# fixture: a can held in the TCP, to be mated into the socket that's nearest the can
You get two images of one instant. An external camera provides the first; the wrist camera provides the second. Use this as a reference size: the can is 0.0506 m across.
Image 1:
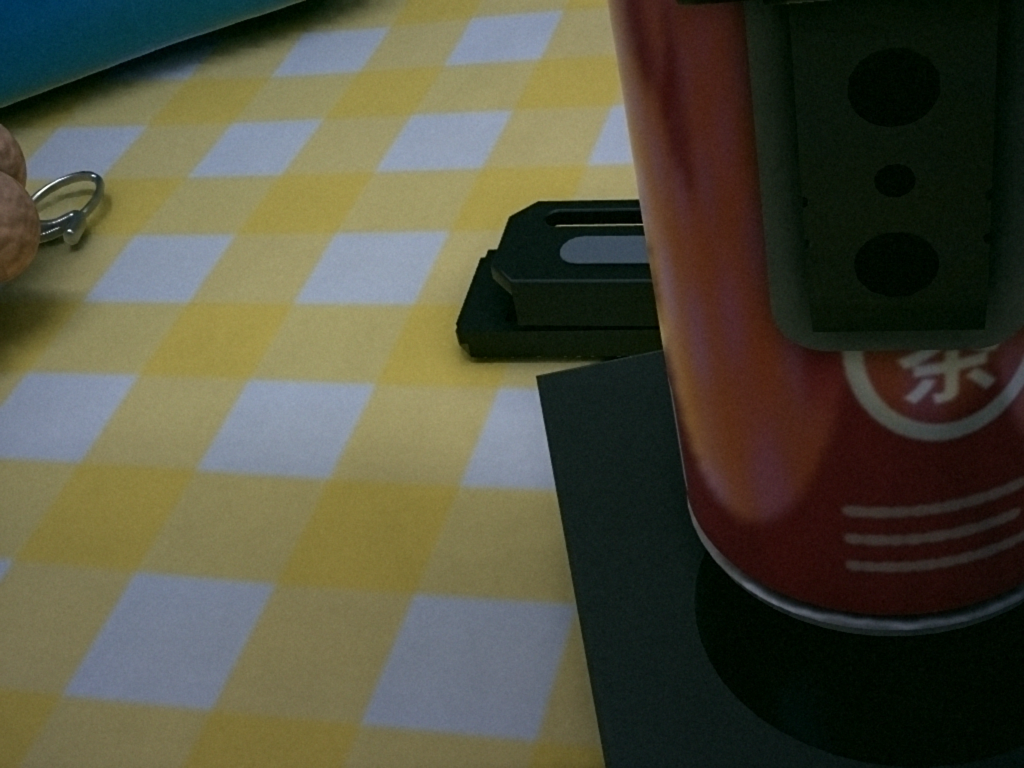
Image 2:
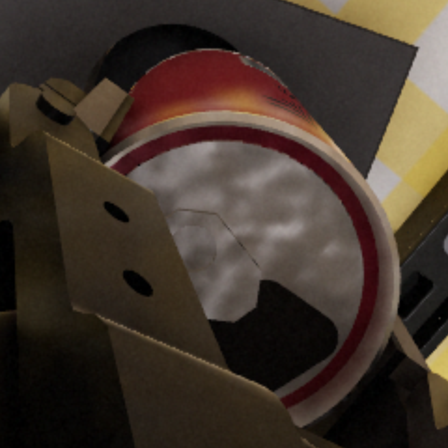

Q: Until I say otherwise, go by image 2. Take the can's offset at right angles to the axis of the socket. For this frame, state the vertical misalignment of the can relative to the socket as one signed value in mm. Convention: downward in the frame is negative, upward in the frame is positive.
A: -5 mm
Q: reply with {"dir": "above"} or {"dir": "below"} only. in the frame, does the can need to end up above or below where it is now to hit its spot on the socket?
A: {"dir": "above"}
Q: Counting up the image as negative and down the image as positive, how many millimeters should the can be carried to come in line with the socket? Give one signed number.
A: -5 mm
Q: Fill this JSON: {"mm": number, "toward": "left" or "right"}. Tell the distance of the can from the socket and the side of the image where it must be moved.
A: {"mm": 10, "toward": "left"}
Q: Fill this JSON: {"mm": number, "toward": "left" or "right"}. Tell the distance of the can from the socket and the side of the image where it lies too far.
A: {"mm": 10, "toward": "right"}
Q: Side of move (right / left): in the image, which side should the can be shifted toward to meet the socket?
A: Left
